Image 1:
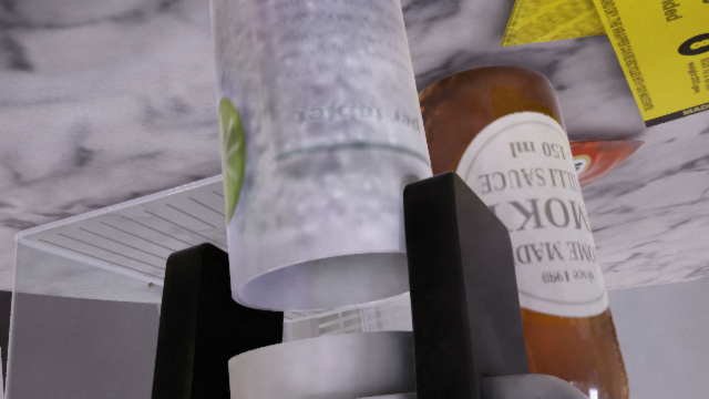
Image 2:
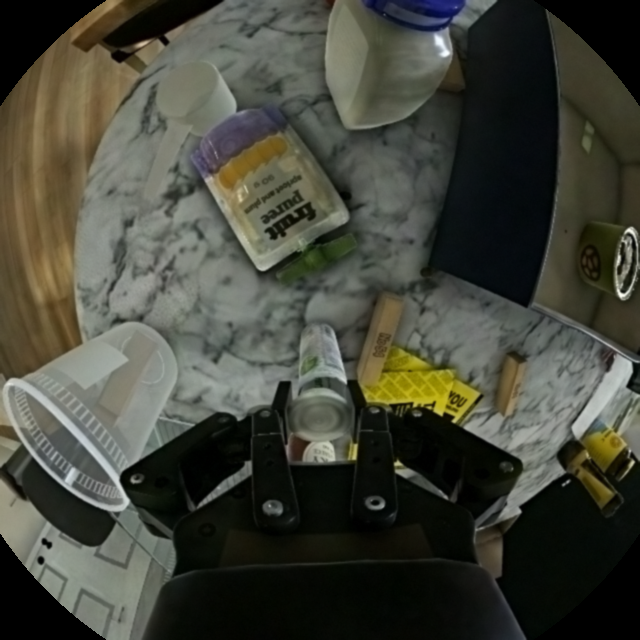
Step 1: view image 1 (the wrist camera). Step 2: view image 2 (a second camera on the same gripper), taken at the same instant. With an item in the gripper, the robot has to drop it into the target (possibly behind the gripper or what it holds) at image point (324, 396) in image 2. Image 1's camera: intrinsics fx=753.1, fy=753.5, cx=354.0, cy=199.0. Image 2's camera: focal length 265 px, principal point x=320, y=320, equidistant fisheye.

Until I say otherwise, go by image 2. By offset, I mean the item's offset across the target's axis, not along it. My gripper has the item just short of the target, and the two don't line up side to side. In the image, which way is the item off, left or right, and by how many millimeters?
Left, 3.4 mm

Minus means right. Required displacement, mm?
-3.4 mm
